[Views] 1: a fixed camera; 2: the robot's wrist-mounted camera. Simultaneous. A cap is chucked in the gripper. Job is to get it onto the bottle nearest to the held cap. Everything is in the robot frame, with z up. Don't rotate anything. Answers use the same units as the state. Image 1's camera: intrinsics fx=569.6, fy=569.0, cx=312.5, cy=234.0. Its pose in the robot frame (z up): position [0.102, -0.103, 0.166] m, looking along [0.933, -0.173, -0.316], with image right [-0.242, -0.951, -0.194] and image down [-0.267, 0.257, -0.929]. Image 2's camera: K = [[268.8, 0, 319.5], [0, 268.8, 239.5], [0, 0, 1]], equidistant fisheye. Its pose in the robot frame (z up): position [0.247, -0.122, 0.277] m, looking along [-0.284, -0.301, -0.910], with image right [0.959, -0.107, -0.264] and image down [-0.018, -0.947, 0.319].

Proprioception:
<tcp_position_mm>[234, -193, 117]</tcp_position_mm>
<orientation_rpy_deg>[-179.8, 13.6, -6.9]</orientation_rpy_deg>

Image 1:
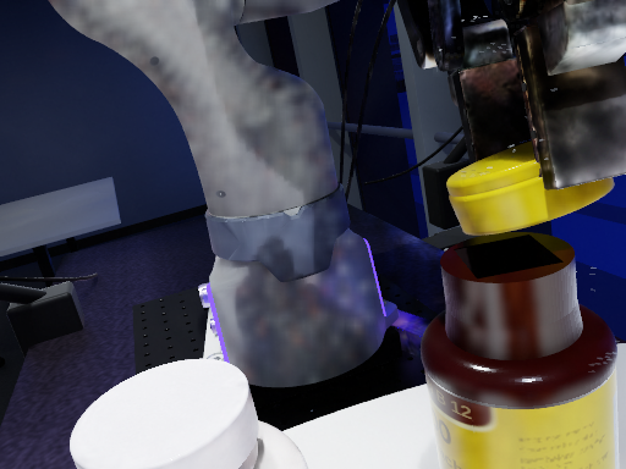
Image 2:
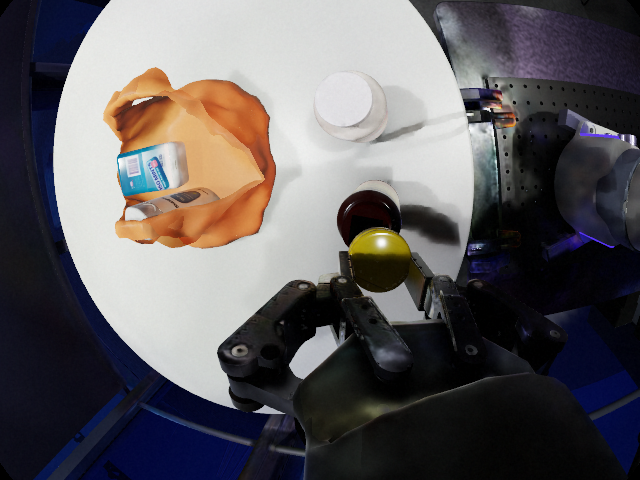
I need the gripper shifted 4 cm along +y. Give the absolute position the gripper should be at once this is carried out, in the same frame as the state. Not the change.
[234, -153, 117]
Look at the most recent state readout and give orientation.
[-179.8, 13.6, -6.9]
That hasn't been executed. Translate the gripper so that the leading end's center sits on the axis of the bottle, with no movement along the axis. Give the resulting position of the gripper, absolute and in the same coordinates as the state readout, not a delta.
[226, -178, 117]
